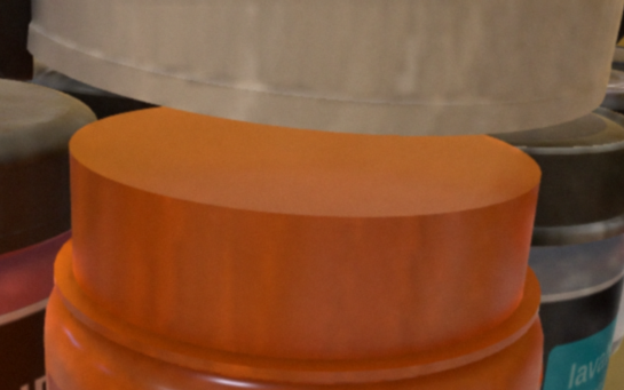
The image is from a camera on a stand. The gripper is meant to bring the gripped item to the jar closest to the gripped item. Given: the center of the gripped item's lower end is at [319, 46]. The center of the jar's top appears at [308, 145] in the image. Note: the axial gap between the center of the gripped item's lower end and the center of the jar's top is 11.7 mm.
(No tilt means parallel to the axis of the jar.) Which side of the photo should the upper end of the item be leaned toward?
The left.
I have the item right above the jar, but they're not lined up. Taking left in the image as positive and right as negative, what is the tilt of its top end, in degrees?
-2°
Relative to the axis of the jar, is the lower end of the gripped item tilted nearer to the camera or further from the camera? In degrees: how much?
Further, 5°
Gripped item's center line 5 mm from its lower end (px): [323, 2]
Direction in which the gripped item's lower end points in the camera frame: [-0.10, 0.91, 0.40]
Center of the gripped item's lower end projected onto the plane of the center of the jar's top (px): [313, 145]
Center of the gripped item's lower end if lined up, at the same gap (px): [314, 46]
